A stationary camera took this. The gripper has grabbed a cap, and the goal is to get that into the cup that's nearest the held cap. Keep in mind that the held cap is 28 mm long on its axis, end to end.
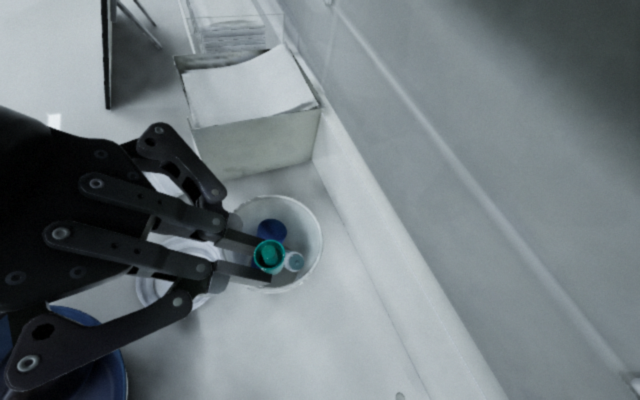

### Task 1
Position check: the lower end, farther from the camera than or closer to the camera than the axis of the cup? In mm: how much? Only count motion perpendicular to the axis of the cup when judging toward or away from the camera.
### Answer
closer, 31.4 mm
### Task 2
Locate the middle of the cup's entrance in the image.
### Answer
[273, 238]
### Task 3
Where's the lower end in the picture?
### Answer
[272, 263]
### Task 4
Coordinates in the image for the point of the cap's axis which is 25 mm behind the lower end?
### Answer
[269, 253]
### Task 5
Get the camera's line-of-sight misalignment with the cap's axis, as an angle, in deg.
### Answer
15.6°
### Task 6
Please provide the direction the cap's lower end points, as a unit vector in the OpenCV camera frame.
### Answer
[-0.08, 0.49, 0.87]
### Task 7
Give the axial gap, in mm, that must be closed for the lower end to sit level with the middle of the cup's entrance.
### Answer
Can't tell exactly from this far: about 29 to 52 mm. A closer look would help.
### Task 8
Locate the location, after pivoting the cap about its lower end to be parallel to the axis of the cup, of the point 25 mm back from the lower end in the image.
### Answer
[272, 253]
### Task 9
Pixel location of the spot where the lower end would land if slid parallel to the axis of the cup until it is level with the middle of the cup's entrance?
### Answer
[273, 274]
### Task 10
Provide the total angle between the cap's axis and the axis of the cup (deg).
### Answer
4.7°
